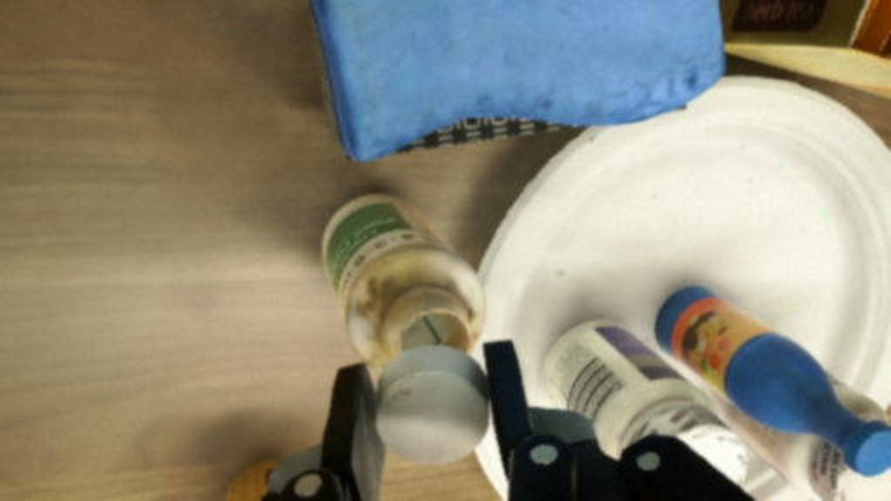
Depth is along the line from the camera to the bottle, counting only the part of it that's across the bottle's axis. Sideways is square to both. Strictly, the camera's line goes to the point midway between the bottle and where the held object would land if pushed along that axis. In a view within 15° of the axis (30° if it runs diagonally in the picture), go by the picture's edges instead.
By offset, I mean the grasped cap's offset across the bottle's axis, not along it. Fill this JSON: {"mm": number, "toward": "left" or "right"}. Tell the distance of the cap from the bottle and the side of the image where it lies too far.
{"mm": 7, "toward": "left"}
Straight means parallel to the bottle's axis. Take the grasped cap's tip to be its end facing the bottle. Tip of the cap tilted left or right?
Right
